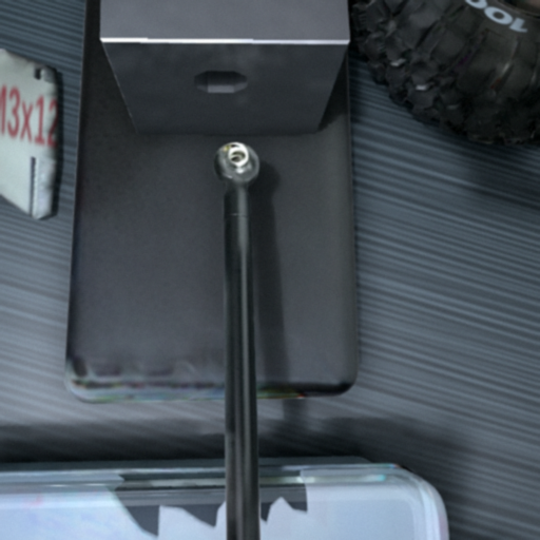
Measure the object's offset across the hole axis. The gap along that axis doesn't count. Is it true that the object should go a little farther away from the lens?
No
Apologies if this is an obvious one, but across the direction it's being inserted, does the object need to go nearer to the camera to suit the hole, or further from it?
nearer
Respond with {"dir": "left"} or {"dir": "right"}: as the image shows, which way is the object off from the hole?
{"dir": "right"}
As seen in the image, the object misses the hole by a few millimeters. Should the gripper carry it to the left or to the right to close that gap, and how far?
To the left, 3 mm
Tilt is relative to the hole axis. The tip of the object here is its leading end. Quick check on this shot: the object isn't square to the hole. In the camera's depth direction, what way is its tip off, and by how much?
Away from the camera, 11°
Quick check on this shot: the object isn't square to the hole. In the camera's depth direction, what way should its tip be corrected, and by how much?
Toward the camera, 11°
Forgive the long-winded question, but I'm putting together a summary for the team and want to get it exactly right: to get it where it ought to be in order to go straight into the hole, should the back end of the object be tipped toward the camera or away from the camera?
Away
